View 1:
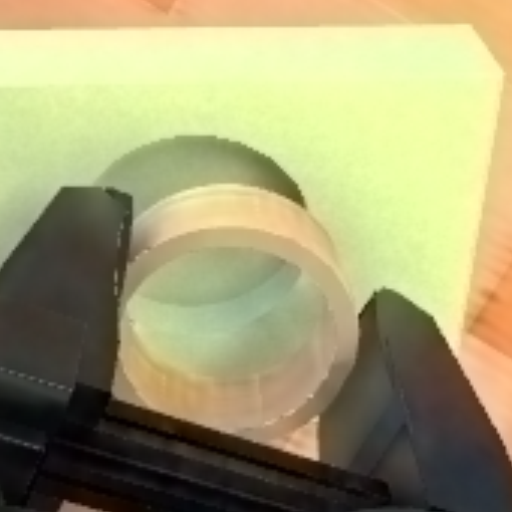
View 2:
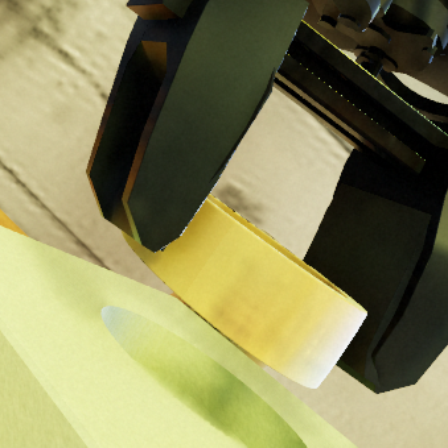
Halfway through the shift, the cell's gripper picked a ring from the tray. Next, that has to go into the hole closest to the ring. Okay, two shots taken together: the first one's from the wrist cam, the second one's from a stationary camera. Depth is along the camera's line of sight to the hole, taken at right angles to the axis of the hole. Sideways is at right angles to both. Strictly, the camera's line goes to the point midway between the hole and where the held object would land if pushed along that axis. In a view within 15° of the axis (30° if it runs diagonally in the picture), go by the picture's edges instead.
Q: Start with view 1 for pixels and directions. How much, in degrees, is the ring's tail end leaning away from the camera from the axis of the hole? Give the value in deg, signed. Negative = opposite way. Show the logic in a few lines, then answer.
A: Leading end at (225, 295)
10 mm back along its center line: (226, 326)
If it were straight, that would be at (228, 331)
The difference has a component of 5.1 px toward the camera
At about 4.99 px/mm, that's 5.1 / 4.99 = 1.0 mm
Its tail end leans asin(1.0 / 10) = 6° that way, so its leading end points away from the camera
Final answer: -6
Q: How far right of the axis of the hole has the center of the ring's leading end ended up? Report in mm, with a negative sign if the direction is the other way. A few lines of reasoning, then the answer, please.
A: Leading end at (225, 295), hole at (194, 241)
Gap along the axis ≈ 13.3 mm
Pushed straight in, it lands at (221, 251)
Its miss has a component of 26.5 px right
Scale that way ≈ 5.62 px/mm
Offset = 26.5 / 5.62 = 4.7 mm
Final answer: 4.7
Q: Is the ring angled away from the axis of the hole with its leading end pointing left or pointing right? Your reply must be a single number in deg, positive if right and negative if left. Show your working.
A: Leading end at (225, 295)
10 mm back along its center line: (226, 326)
If it were straight, that would be at (228, 331)
The difference has a component of 1.3 px left
At about 6.29 px/mm, that's 1.3 / 6.29 = 0.2 mm
Its tail end leans asin(0.2 / 10) = 1° that way, so its leading end points right
Final answer: 1
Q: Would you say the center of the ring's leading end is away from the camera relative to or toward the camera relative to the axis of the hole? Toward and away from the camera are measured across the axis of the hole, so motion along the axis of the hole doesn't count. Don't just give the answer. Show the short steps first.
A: View 1: leading end at (225, 295), hole at (194, 241)
View 2: leading end at (212, 299), hole at (201, 378)
Let g be the gap along the axis, d the offset away from view 1's camera, and s the offset to the right in view 1
s ≈ 4.7 mm
In view 1 it looks 9.3 mm out along the axis: 0.54 g + 0.84 d - 0.02 s = 9.3
In view 2 it looks 12.3 mm out along the axis: 0.98 g + 0.1 d - 0.19 s = 12.3
Solving: g = 13.2 mm, d = 2.7 mm
Final answer: away
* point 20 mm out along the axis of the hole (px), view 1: (197, 308)
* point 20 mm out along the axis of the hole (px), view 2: (253, 280)
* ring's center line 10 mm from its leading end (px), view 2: (243, 254)
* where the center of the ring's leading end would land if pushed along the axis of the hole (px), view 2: (177, 365)
